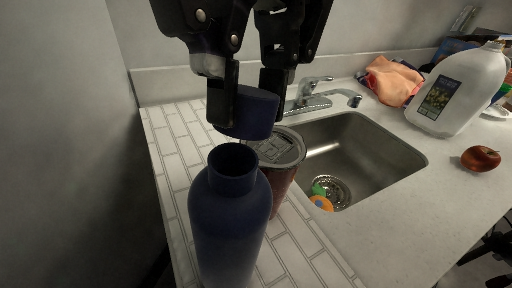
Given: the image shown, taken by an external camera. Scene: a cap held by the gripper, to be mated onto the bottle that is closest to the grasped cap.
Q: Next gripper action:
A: Tilt the cap's rear end 6° left and 17° toward the camera, pivoting on its leading end. Move the cap 4.6 mm left and 13.6 mm toward the camera. Then push it straight on.
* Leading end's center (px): (242, 128)
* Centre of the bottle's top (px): (233, 158)
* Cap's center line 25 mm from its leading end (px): (248, 93)
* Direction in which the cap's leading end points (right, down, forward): [-0.20, 0.90, 0.39]
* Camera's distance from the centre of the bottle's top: 14.8 cm
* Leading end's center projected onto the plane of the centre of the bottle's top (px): (240, 146)
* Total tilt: 18°
